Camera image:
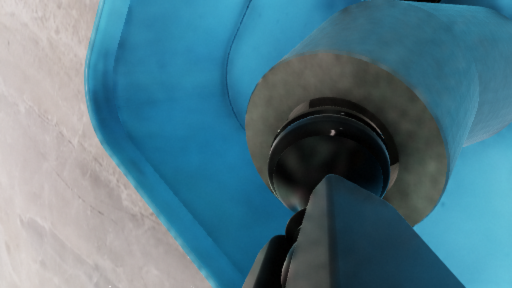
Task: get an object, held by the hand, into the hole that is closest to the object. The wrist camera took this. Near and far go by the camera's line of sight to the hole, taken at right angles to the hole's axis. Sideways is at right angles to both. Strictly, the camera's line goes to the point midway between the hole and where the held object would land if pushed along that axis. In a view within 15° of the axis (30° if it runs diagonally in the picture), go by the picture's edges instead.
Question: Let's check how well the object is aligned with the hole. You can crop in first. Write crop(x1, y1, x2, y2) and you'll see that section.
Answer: crop(240, 30, 480, 270)
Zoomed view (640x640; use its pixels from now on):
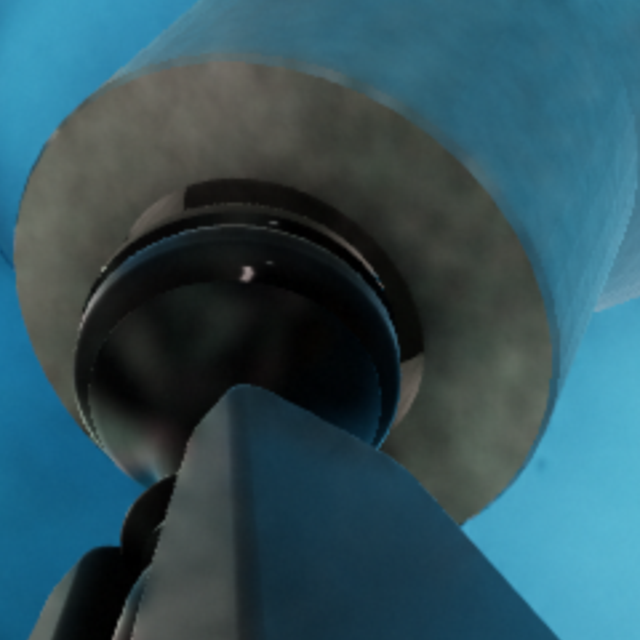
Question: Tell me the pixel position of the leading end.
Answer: (237, 333)
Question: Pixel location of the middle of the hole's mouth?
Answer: (261, 327)
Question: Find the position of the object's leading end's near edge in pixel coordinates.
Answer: (314, 214)
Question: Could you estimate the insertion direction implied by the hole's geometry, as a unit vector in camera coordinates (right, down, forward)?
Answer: [0.46, -0.49, 0.74]
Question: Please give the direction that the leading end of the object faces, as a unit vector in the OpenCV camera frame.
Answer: [0.14, -0.54, 0.83]
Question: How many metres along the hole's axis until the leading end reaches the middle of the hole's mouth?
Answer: 0.004 m
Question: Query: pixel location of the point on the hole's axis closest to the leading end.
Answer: (241, 354)
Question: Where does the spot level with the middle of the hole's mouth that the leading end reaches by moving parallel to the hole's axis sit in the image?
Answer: (257, 306)
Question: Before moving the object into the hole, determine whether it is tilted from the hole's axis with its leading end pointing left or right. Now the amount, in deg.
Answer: left, 18 degrees
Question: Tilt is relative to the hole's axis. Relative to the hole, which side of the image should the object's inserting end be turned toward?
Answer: Right
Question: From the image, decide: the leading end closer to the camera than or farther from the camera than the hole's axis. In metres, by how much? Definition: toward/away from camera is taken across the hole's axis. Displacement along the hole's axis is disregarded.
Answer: closer, 0.001 m
